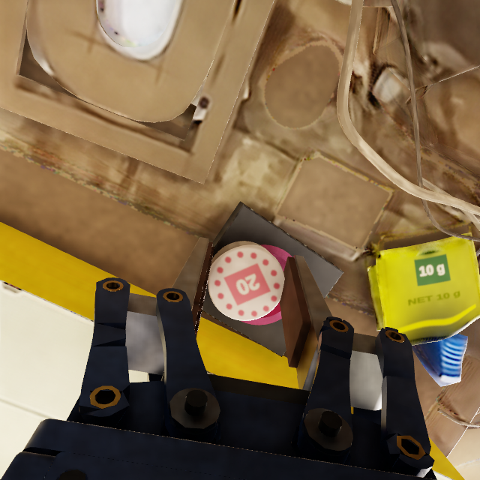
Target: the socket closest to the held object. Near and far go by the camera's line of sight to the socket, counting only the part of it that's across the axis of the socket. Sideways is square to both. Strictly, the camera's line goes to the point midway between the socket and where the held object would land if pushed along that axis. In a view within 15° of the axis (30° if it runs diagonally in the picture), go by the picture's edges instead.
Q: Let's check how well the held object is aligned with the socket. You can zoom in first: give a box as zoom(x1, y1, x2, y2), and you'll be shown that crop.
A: zoom(130, 160, 310, 340)
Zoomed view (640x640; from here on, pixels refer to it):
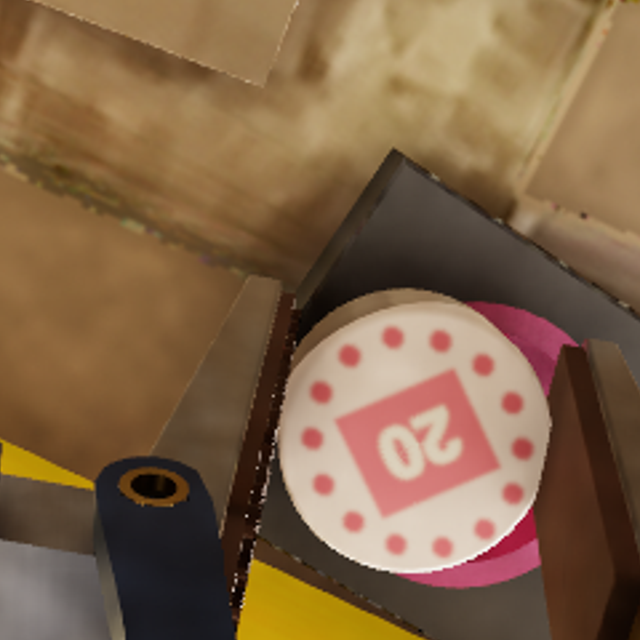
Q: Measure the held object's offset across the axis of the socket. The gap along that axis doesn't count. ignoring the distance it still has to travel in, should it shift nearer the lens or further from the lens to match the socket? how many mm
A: further from the lens, 13 mm
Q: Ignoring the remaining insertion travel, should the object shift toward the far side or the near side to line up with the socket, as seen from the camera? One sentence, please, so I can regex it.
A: It should shift toward the far side.
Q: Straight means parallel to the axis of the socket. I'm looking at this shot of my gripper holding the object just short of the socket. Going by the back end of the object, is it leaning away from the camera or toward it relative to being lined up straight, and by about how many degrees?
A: Toward the camera, 3°
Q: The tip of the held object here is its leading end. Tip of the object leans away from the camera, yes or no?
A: Yes
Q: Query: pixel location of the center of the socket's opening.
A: (468, 448)
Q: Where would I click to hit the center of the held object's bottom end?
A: (402, 412)
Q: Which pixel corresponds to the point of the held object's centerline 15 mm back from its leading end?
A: (417, 442)
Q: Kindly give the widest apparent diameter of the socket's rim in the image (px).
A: 246 px
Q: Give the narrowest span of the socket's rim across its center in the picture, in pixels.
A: 228 px
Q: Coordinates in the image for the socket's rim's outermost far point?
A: (515, 550)
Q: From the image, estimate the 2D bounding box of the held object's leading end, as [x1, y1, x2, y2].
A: [277, 289, 526, 532]
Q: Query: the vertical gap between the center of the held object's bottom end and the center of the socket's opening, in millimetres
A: 9 mm
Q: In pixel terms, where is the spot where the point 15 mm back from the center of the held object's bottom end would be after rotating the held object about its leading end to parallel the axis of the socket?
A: (417, 449)
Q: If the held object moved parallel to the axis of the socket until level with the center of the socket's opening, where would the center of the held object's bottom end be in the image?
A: (395, 393)
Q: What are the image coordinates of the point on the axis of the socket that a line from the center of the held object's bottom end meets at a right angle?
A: (479, 470)
